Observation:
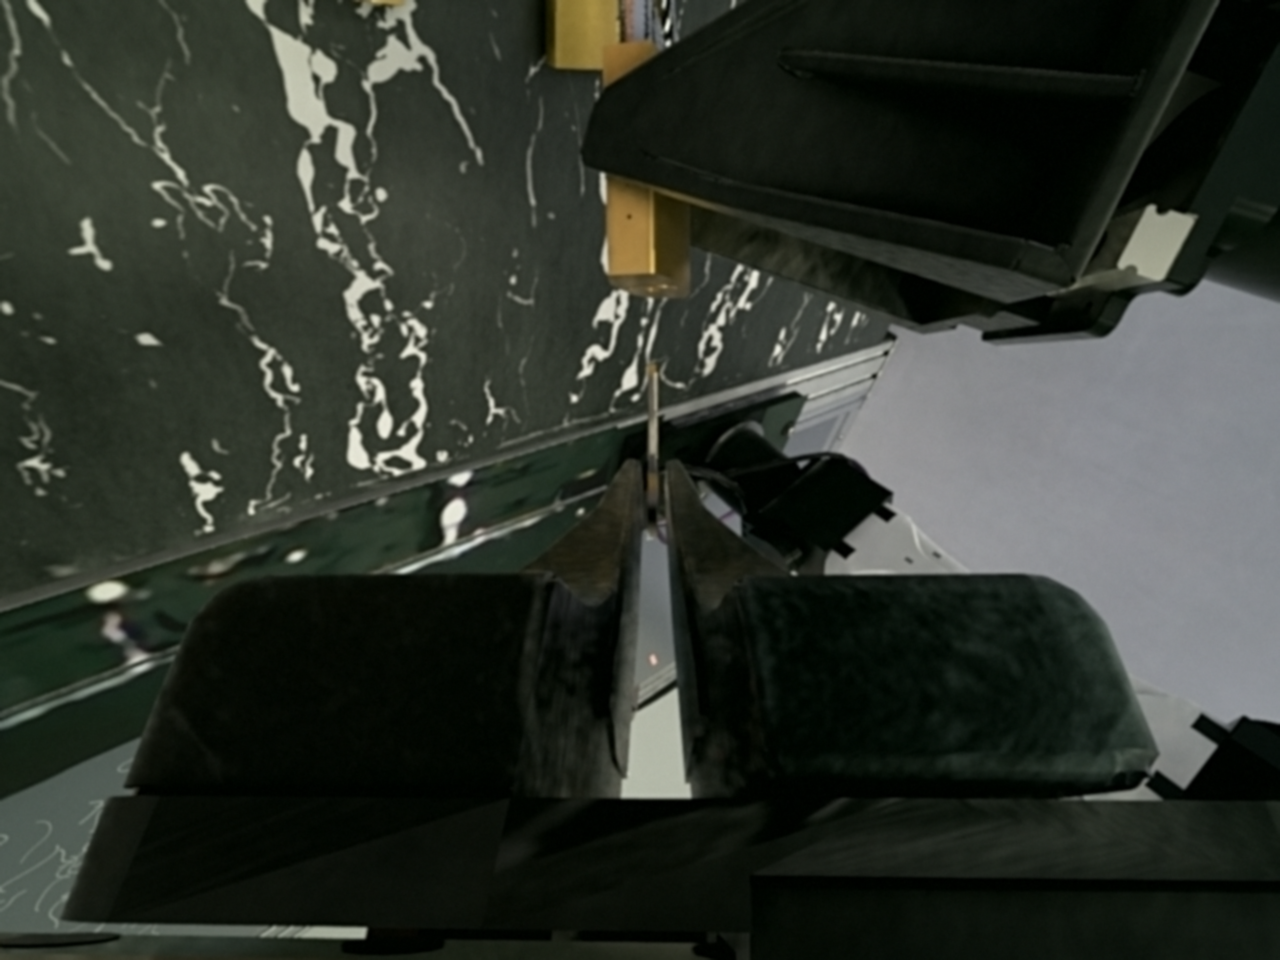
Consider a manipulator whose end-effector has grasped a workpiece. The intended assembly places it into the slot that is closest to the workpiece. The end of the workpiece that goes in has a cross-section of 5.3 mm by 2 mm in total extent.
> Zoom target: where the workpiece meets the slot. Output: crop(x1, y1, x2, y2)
crop(490, 230, 780, 520)
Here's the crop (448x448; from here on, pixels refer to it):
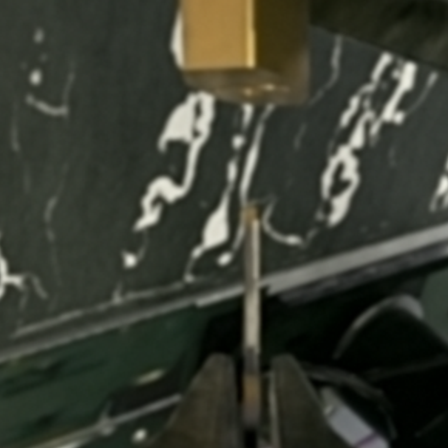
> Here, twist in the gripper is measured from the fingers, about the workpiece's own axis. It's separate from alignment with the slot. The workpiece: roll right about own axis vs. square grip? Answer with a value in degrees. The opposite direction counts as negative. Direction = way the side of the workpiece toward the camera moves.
-2
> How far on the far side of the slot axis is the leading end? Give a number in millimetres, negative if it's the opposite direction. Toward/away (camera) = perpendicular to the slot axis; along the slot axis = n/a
0
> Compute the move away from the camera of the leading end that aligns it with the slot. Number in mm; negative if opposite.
0
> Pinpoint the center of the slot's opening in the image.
[251, 91]
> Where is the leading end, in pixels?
[250, 207]
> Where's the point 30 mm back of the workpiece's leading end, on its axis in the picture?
[251, 401]
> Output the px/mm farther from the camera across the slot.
0.7
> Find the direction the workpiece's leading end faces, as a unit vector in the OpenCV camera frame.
[-0.01, -0.98, -0.21]
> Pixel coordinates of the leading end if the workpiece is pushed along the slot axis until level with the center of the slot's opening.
[248, 92]
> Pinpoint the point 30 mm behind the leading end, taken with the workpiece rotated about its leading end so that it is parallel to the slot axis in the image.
[252, 401]
